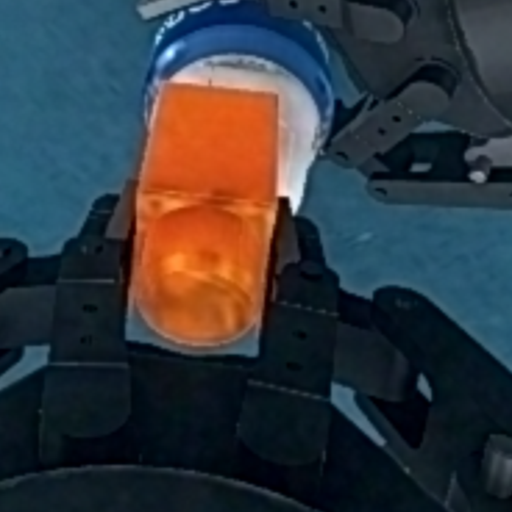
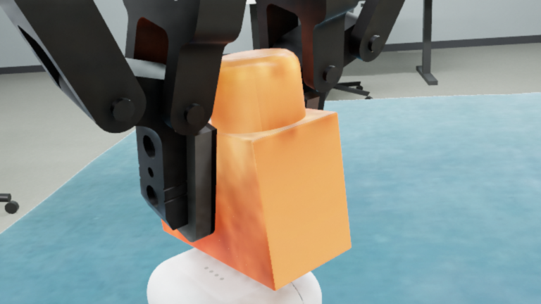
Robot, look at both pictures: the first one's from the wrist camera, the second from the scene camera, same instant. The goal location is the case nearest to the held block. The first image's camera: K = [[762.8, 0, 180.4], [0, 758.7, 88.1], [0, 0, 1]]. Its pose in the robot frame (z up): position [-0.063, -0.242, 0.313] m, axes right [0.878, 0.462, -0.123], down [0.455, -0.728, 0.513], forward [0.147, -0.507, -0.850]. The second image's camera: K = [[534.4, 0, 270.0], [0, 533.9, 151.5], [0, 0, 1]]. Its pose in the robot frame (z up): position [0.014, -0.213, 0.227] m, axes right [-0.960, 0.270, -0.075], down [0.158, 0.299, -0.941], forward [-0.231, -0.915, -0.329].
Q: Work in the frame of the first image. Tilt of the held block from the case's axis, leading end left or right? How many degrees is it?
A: 1 deg left
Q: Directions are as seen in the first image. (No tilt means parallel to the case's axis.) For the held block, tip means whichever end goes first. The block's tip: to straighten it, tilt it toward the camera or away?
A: Away, by 4°.
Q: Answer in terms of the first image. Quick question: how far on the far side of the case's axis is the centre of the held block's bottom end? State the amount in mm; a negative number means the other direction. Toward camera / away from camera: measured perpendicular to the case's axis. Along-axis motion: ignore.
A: -4.8
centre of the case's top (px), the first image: (230, 171)
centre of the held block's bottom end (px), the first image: (209, 175)
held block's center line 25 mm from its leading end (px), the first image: (202, 242)
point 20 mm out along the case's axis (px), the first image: (225, 216)
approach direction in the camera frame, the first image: [0.12, -0.51, 0.85]
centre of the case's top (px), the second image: (229, 265)
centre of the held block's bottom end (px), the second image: (249, 239)
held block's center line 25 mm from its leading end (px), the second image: (237, 165)
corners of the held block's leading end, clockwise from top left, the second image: (163, 231), (232, 202), (352, 248), (274, 292)
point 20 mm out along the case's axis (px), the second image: (222, 210)
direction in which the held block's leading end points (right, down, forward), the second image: [0.14, 0.95, 0.29]
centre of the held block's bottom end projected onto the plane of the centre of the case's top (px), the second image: (251, 264)
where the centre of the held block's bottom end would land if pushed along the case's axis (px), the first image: (212, 155)
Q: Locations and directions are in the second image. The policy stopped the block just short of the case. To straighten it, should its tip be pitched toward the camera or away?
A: Its tip should be pitched away from the camera.
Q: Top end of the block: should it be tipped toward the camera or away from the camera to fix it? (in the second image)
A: toward
